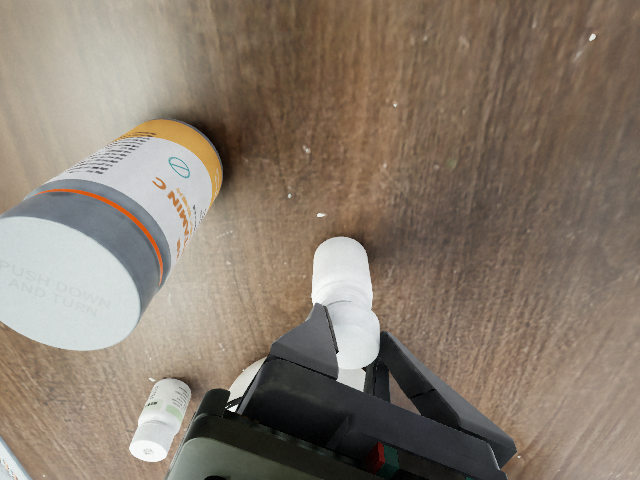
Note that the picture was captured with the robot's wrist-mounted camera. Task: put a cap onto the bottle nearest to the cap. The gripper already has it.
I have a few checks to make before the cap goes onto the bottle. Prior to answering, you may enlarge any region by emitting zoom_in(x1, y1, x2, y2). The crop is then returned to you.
zoom_in(280, 260, 410, 390)
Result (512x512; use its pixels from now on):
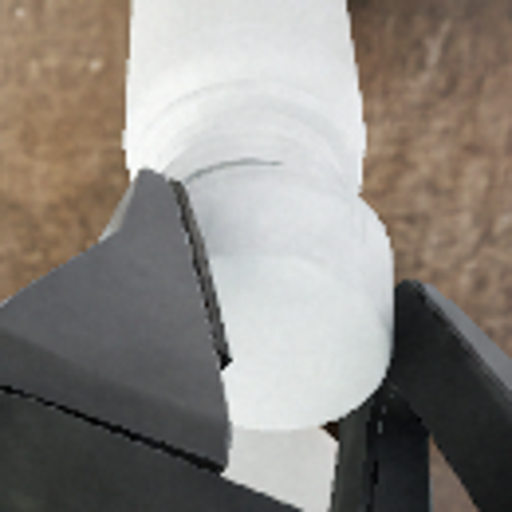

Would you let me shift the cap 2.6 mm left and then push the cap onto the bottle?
Not yet. Tilt the cap's tail end 5° right, pivoting on its leading end. Then make that move, and guide it straight on.

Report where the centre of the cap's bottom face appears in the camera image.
[270, 255]

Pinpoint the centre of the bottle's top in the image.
[248, 236]

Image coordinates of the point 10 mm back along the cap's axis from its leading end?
[266, 315]

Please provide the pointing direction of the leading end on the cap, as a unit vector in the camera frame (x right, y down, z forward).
[0.12, -0.52, 0.85]

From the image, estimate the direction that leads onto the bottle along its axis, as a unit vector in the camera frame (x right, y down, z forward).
[0.02, -0.52, 0.86]

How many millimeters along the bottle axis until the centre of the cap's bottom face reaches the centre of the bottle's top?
3.6 mm

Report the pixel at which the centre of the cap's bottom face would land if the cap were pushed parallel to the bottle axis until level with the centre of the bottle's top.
[269, 235]
